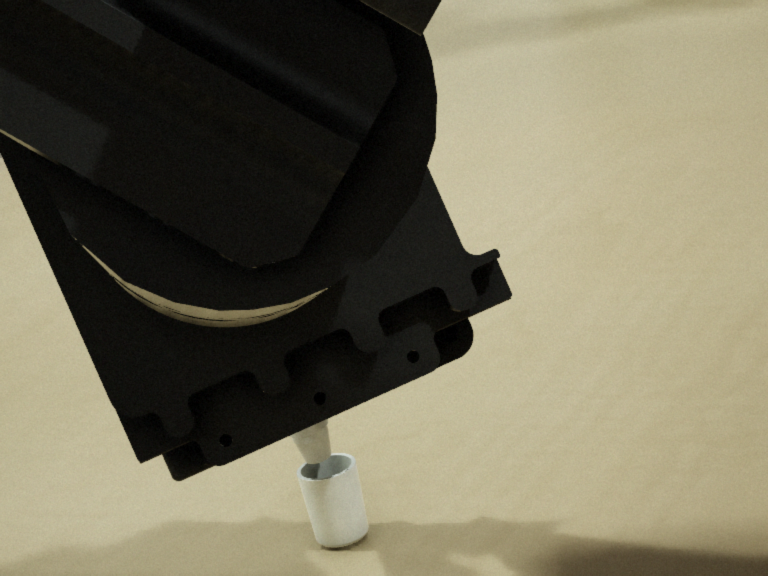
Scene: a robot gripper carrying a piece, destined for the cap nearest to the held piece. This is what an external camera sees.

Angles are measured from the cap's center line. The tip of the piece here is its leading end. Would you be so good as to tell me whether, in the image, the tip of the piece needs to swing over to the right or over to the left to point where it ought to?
It needs to swing 5° over to the left.
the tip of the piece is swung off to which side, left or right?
right
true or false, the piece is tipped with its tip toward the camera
false
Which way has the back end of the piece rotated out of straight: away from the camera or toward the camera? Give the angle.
Toward the camera, 3°
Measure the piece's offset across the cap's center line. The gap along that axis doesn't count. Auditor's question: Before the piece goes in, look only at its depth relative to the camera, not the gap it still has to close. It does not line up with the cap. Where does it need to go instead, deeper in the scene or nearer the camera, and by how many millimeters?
Deeper in the scene, 1.0 mm
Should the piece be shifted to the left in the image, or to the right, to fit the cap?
It should be shifted to the right.
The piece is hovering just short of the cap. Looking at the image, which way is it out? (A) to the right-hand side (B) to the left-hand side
B
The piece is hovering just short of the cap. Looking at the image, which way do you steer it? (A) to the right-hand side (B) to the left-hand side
A
